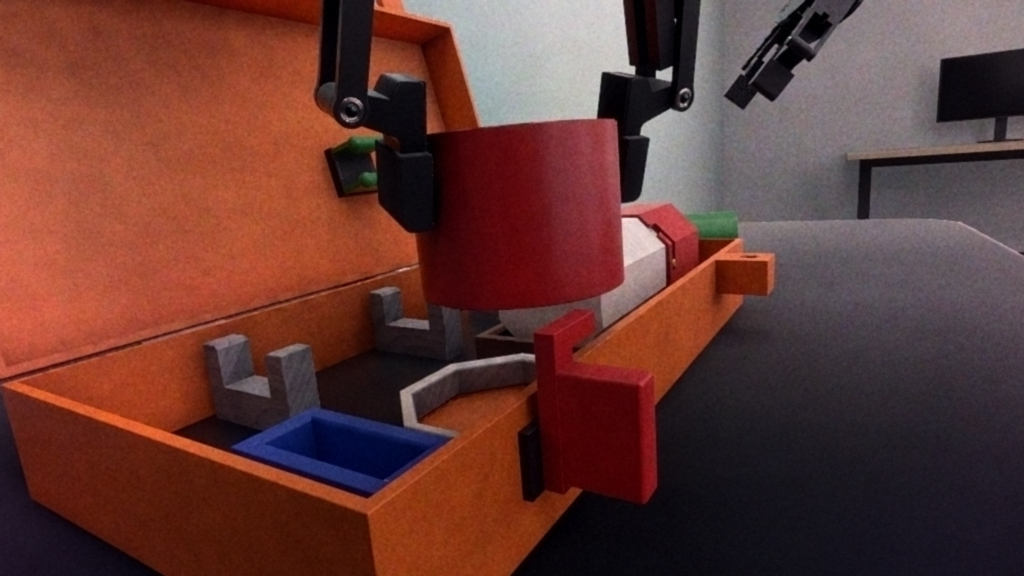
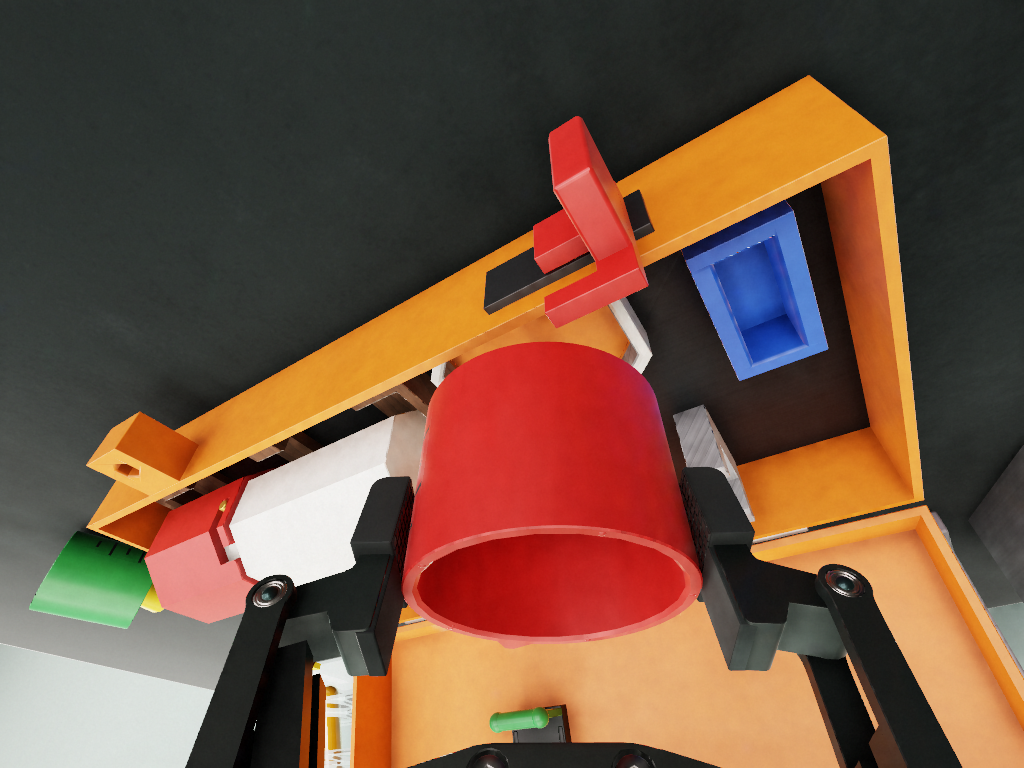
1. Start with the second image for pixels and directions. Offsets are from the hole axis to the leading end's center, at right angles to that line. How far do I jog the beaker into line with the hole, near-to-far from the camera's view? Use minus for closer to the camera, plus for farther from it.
+17 mm
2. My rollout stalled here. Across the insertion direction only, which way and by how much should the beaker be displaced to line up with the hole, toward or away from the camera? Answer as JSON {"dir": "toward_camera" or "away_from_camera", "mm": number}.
{"dir": "away_from_camera", "mm": 17}
